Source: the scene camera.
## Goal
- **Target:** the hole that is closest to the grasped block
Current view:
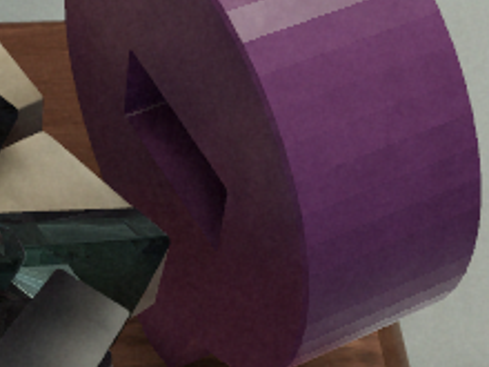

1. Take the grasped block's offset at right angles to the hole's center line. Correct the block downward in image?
No
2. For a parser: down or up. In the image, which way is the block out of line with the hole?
down
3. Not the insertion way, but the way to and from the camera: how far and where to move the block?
5 mm closer to the camera
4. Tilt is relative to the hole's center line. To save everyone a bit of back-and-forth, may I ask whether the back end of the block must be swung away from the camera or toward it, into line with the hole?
Away
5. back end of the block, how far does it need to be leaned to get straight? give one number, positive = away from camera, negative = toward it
+17°
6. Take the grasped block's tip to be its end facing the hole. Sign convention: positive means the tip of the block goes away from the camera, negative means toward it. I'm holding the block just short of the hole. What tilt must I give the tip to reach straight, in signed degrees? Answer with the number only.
-17
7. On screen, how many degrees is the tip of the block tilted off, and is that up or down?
6°, up
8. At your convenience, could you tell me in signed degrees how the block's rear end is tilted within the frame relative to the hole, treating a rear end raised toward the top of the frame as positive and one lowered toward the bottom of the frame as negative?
-6°
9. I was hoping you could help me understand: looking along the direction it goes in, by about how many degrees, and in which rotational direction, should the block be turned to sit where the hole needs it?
4° clockwise
